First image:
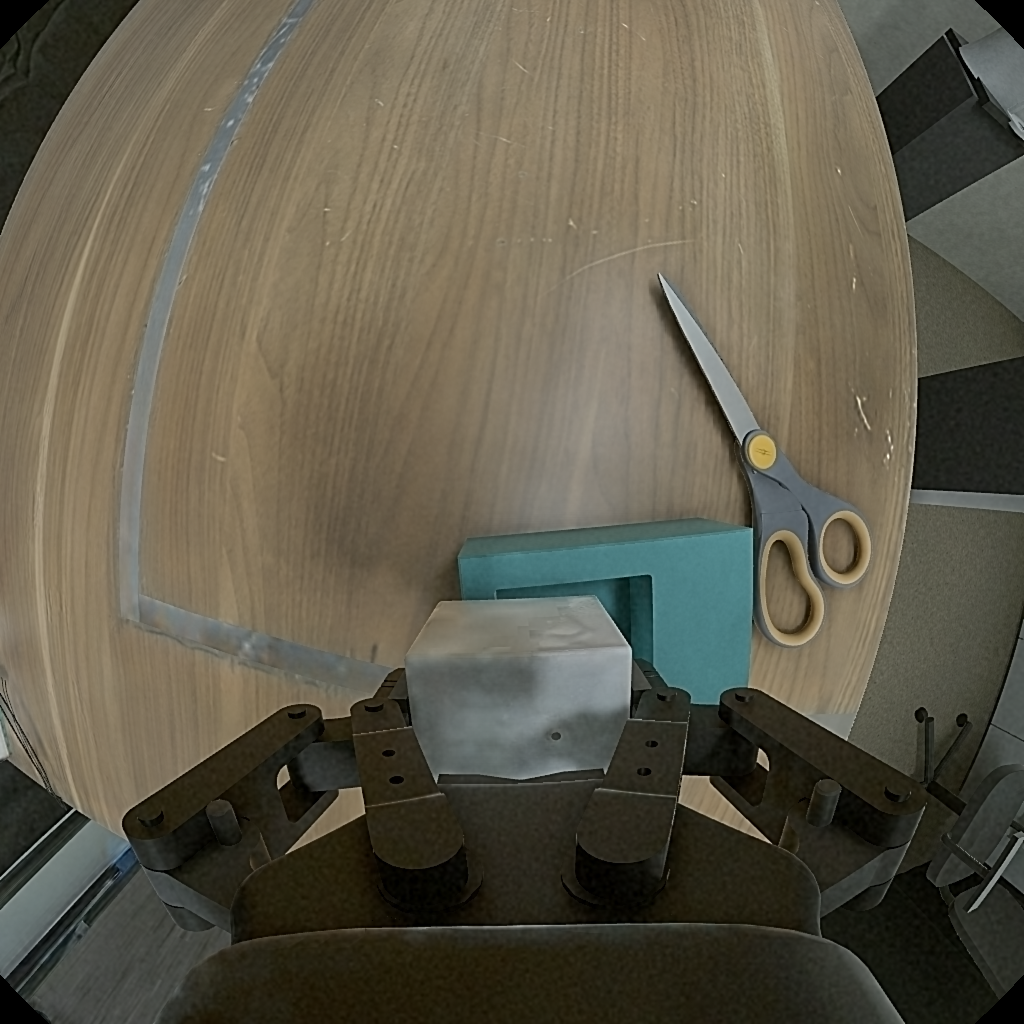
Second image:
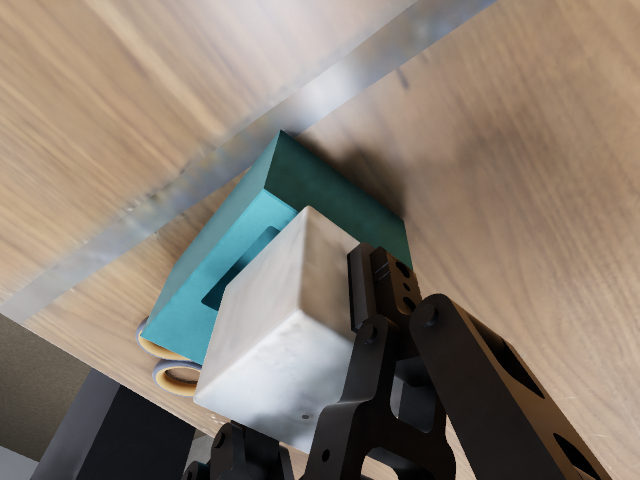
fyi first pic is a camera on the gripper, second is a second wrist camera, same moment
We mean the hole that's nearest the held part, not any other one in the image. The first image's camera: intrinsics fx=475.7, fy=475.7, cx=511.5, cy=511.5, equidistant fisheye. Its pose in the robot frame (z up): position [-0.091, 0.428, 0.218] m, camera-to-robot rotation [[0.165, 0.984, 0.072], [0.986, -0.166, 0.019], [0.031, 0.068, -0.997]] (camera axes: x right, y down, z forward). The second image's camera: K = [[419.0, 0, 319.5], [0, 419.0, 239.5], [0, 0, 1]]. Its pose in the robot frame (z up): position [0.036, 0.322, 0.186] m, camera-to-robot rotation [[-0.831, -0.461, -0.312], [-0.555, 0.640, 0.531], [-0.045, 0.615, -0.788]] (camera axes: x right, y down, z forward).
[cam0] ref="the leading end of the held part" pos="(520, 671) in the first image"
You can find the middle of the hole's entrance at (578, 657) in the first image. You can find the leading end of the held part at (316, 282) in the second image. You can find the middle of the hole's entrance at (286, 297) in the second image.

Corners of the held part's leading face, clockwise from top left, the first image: (438, 600), (596, 593), (595, 731), (450, 737)
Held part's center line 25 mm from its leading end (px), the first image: (520, 702)
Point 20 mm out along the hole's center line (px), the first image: (588, 679)
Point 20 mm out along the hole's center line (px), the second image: (281, 333)
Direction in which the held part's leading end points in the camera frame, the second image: [0.02, -0.59, 0.81]
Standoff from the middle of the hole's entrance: 7.4 mm
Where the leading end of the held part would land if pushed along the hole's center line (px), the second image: (317, 270)
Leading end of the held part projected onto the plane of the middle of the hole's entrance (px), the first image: (519, 663)
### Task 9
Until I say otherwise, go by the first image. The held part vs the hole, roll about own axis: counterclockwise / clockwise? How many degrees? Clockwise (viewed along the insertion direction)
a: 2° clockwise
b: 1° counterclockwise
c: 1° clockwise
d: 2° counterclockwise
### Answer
a
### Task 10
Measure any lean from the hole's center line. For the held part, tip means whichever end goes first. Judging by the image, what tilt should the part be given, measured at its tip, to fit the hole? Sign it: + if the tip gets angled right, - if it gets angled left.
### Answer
-2°
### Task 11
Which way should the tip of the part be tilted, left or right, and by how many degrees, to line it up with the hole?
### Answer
Left, 2 degrees
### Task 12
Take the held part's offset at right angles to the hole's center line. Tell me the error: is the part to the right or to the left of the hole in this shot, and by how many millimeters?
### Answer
To the left, 21.6 millimeters
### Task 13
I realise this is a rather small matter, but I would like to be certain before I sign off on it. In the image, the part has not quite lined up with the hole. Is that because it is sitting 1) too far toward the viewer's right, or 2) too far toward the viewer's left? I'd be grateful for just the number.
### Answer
2
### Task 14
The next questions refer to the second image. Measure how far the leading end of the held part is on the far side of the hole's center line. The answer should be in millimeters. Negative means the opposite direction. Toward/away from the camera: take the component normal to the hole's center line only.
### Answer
-18.6
